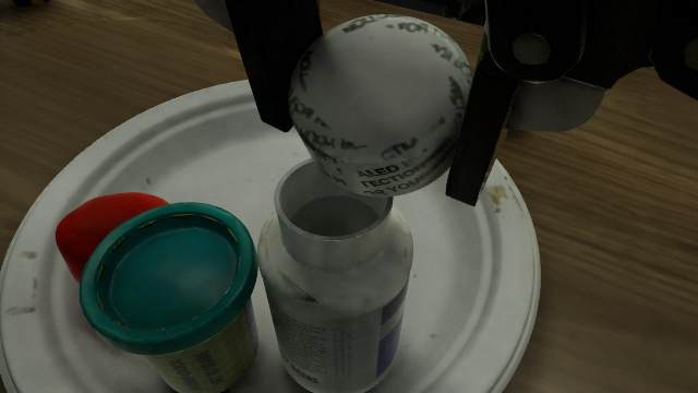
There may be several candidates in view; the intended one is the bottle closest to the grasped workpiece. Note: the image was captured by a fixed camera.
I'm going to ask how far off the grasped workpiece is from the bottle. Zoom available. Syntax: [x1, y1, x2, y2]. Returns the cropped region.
[220, 0, 550, 330]
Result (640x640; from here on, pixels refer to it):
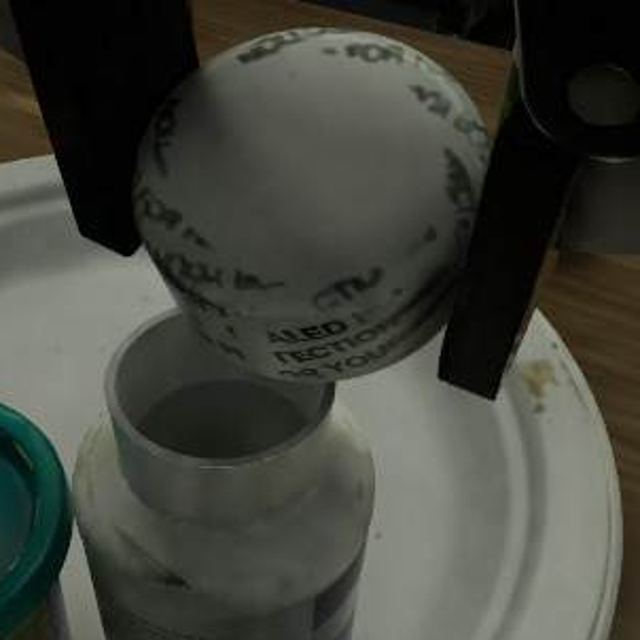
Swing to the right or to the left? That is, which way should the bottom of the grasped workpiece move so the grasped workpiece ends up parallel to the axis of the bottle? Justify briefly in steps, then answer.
Bottom at [320, 246]
10 mm back along its center line: [313, 200]
If it were straight, that would be at [325, 178]
The difference has a component of 11.6 px to the left
At about 8.6 px/mm, that's 11.6 / 8.6 = 1.3 mm
Its upper end leans asin(1.3 / 10) = 7° that way, so its bottom points to the right
Answer: left
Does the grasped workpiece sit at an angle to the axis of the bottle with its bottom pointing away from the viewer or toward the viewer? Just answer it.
away
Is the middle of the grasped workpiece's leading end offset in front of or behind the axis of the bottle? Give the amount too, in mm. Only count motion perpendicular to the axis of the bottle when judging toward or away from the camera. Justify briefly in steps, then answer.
Bottom at [320, 246], bottle at [220, 375]
Gap along the axis ≈ 17.1 mm
Pushed straight on, it lands at [313, 344]
Its miss has a component of 33.5 px away from the viewer
Scale that way ≈ 5.19 px/mm
Offset = 33.5 / 5.19 = 6.5 mm
Answer: behind, 6.5 mm
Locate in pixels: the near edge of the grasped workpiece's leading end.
[329, 387]
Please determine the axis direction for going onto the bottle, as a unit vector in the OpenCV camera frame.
[0.00, 0.69, 0.73]
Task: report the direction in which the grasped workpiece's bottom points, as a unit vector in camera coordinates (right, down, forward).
[0.14, 0.39, 0.91]
